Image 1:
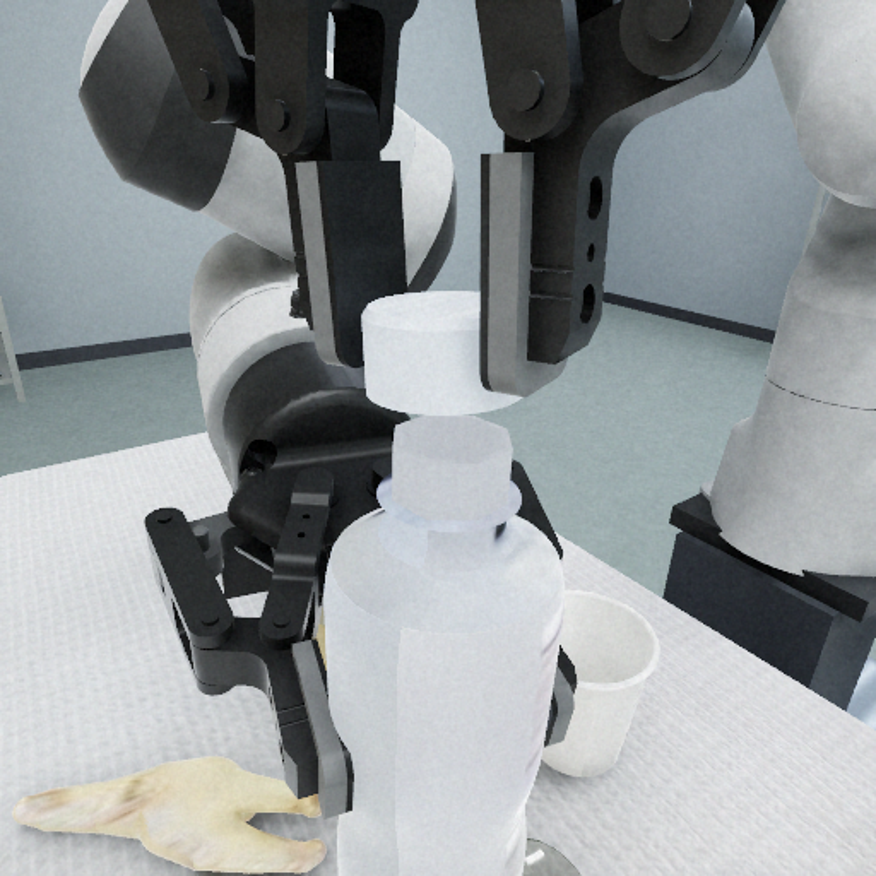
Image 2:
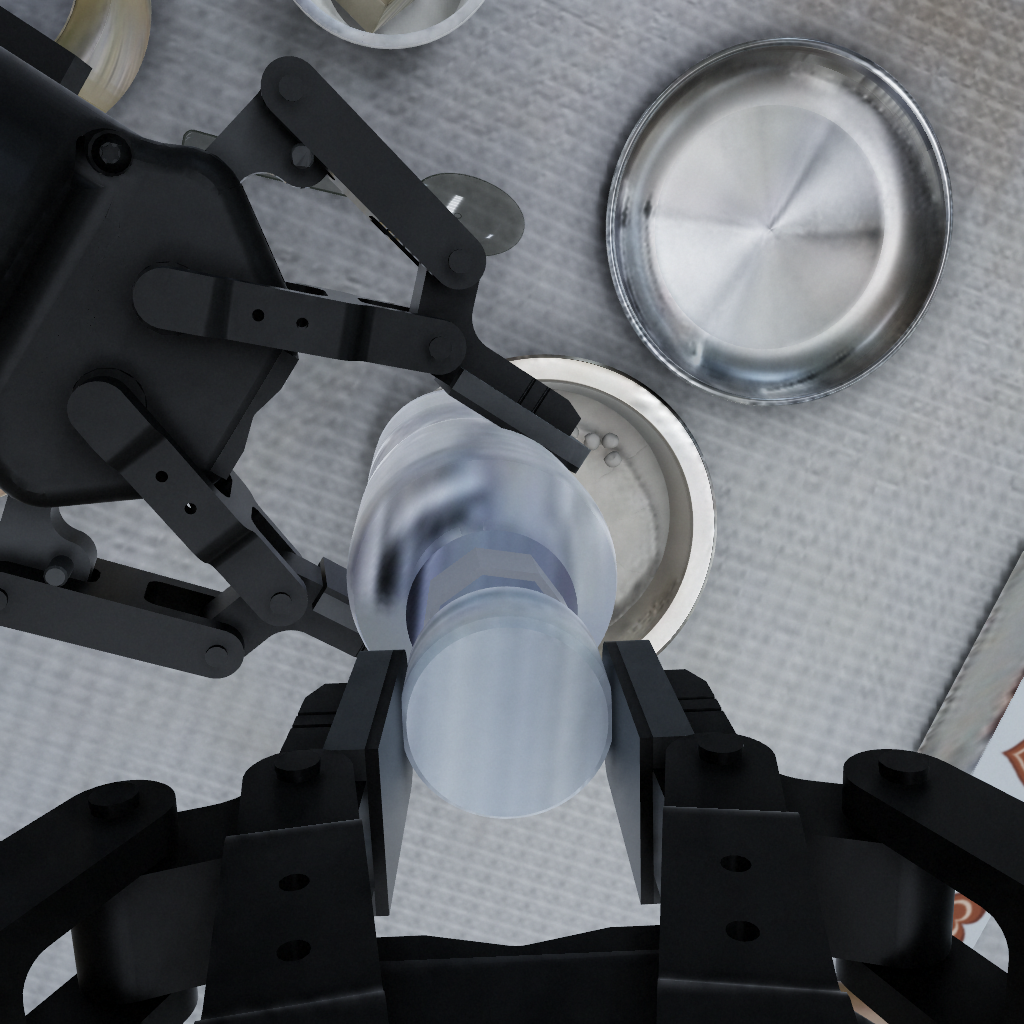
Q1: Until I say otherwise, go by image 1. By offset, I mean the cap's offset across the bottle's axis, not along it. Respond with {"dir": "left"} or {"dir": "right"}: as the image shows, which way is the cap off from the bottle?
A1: {"dir": "left"}
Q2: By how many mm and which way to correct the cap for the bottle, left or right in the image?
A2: 2 mm right
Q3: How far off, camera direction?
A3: 3 mm too close to the camera.
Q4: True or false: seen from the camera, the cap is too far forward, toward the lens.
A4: True
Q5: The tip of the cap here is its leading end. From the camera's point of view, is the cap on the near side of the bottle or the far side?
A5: The near side.
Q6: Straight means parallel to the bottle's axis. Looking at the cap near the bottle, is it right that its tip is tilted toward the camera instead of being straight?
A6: Yes
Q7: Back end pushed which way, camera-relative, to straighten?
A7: Toward the camera.
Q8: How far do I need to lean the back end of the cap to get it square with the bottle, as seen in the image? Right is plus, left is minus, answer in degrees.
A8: 3°
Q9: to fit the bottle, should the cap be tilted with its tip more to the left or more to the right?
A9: left
